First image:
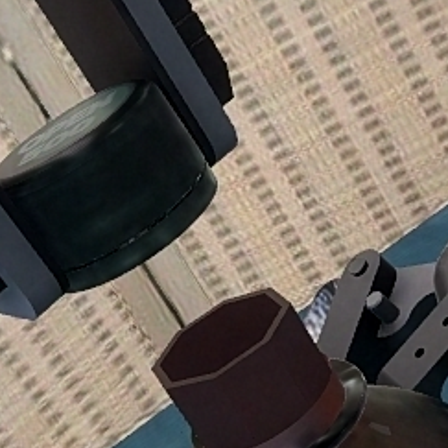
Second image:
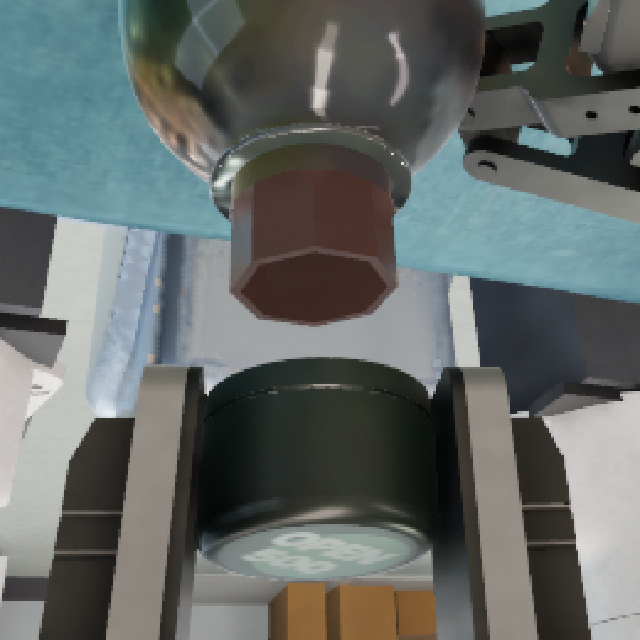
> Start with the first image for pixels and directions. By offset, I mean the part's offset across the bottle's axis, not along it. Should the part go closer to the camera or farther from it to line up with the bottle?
Closer
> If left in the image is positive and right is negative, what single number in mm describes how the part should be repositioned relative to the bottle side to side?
-2 mm
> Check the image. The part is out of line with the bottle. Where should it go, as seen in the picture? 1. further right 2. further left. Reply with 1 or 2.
1
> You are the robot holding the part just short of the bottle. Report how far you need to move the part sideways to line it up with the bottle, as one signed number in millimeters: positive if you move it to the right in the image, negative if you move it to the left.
+2 mm
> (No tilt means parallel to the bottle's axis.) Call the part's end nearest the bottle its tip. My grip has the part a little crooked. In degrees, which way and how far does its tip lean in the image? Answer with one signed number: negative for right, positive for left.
-2°
